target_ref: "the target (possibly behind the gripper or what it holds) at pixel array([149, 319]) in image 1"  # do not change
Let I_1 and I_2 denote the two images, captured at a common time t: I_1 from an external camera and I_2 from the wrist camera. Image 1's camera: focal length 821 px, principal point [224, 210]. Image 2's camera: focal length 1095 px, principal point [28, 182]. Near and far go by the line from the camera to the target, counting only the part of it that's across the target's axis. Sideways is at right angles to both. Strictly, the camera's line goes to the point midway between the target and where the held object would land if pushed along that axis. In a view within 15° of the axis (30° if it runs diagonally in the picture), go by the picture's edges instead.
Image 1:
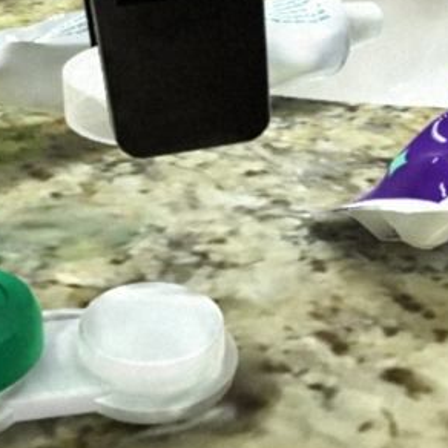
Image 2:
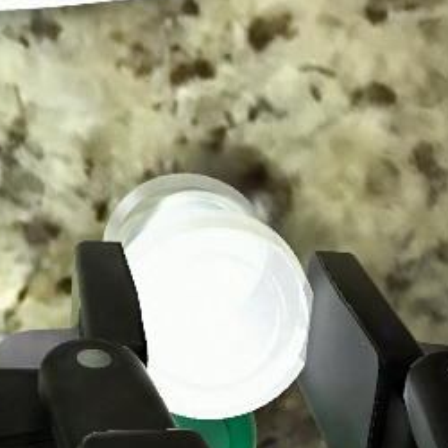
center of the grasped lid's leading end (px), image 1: [167, 107]
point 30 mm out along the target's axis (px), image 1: [145, 161]
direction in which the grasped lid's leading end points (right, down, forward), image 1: [0.04, 0.88, 0.47]
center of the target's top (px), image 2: [188, 261]
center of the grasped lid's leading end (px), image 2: [205, 306]
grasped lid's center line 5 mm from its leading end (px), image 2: [210, 319]
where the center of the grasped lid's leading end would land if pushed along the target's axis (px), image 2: [181, 241]
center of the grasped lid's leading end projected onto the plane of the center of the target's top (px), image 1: [170, 311]
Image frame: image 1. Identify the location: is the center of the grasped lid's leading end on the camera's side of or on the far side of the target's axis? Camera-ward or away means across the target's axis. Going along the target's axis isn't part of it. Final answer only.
far side
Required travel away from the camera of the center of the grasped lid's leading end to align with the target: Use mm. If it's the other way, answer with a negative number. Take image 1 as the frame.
-2.2
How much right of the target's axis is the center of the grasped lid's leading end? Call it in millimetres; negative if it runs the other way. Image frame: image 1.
3.7
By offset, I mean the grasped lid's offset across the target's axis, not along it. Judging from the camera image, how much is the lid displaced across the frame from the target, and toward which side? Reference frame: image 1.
3.7 mm toward the right
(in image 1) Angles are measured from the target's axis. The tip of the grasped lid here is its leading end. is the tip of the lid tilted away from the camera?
yes
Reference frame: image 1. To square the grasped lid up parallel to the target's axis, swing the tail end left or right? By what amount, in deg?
3.4° right
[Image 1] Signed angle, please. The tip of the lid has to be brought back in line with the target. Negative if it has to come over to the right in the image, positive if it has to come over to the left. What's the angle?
3.4°
